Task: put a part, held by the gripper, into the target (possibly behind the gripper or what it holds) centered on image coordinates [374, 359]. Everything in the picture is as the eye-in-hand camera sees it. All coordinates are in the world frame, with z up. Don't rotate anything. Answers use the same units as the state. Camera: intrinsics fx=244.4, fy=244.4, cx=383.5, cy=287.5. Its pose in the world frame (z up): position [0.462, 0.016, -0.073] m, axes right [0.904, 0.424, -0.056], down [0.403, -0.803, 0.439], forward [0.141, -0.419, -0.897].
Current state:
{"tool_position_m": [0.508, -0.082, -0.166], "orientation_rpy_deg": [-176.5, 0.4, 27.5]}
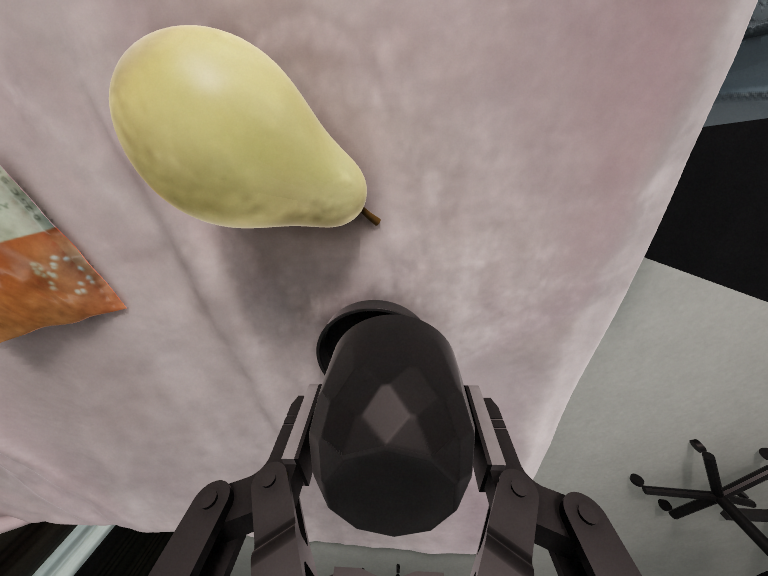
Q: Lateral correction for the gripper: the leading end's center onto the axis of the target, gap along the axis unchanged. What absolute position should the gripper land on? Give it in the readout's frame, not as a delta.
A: [0.500, -0.096, -0.166]
